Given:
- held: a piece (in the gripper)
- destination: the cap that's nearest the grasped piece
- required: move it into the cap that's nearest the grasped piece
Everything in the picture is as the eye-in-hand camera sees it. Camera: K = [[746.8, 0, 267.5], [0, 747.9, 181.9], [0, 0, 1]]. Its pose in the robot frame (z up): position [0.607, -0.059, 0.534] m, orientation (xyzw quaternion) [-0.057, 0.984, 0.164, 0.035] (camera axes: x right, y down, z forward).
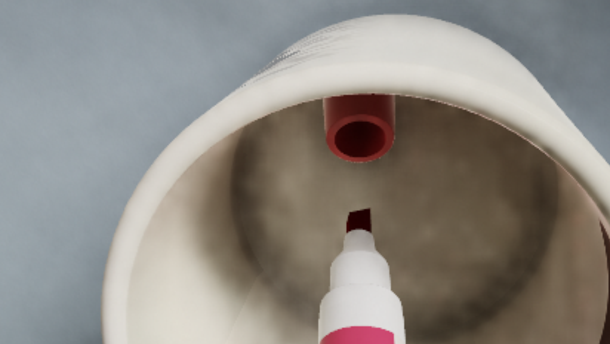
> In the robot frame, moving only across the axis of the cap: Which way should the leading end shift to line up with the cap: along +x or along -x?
-x
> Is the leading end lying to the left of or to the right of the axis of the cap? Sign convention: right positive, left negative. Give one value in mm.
-0.5
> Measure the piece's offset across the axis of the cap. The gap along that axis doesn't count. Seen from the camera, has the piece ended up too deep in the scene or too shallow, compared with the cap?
Too shallow
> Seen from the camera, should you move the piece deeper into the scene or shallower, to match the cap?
Deeper
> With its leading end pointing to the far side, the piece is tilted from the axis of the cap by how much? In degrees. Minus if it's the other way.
2.0
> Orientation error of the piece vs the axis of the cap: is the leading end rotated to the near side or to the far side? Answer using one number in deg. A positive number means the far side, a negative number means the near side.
2.0
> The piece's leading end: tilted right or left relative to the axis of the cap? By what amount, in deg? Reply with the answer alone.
right, 0.3 deg
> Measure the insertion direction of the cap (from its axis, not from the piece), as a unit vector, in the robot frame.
[0.07, -0.48, -0.87]
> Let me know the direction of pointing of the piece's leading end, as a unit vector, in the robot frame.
[0.06, -0.45, -0.89]
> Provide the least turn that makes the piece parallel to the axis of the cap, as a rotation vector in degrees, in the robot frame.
[-2, -1, 0]
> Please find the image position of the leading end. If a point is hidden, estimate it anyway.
(360, 212)
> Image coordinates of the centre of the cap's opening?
(360, 139)
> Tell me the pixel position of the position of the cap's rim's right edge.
(386, 138)
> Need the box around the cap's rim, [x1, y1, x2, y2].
[334, 121, 385, 157]
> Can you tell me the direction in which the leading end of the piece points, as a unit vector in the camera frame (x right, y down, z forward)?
[0.06, -0.72, 0.70]
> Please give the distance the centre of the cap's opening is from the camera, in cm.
18.1 cm
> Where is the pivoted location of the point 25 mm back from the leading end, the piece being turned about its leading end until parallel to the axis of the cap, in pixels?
(364, 311)
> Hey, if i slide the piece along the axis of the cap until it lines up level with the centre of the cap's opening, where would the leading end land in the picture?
(358, 134)
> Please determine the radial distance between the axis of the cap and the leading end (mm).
1.9 mm
